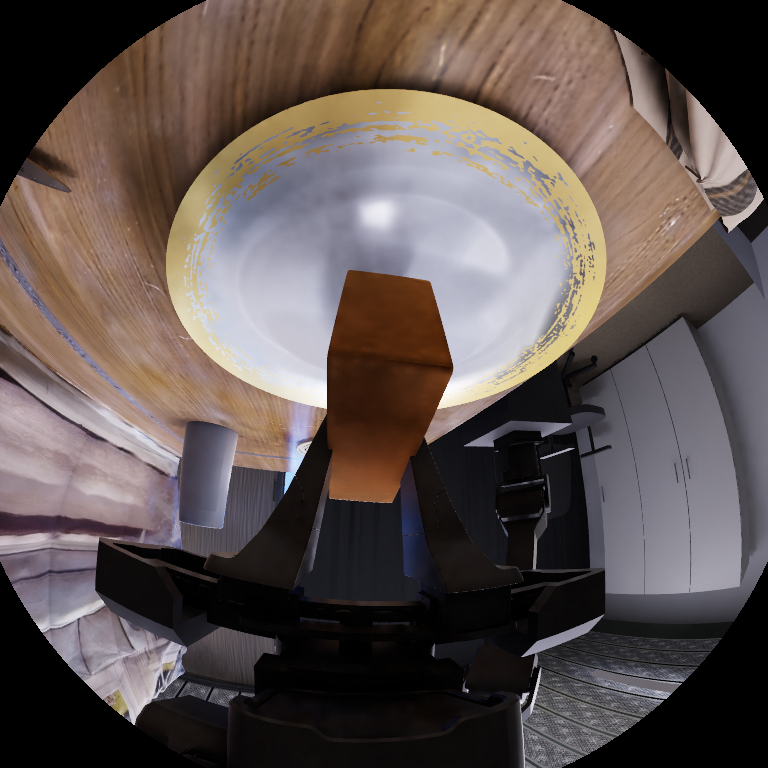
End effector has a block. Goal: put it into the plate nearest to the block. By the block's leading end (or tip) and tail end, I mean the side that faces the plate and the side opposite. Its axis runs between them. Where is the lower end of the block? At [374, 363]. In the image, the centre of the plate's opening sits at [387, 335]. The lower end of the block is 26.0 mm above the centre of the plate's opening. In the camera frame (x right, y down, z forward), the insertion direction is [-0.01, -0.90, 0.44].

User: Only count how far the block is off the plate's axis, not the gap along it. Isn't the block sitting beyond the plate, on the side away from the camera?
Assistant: No
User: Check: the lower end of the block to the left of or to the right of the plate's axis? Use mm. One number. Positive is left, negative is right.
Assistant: +7.5
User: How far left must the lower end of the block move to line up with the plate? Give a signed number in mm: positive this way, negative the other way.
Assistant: -7.5
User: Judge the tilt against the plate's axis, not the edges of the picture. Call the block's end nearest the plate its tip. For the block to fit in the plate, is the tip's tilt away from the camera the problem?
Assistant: Yes
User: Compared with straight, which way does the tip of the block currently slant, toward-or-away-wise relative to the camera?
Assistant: Away from the camera
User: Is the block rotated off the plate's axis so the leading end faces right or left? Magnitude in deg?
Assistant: Right, 0.7 degrees
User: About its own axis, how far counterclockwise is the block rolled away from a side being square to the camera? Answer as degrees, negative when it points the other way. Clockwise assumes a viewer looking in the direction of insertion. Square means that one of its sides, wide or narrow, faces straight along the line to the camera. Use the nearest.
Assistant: -5.5
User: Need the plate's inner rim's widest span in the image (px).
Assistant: 430 px
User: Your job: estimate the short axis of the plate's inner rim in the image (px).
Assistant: 314 px
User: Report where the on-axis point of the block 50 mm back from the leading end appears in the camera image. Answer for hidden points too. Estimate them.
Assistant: [371, 449]
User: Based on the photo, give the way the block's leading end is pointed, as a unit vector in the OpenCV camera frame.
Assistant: [0.00, -0.72, 0.69]
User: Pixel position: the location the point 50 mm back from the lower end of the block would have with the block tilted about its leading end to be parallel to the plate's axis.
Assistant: [373, 462]
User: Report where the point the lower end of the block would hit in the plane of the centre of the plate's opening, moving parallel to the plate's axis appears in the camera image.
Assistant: [374, 322]
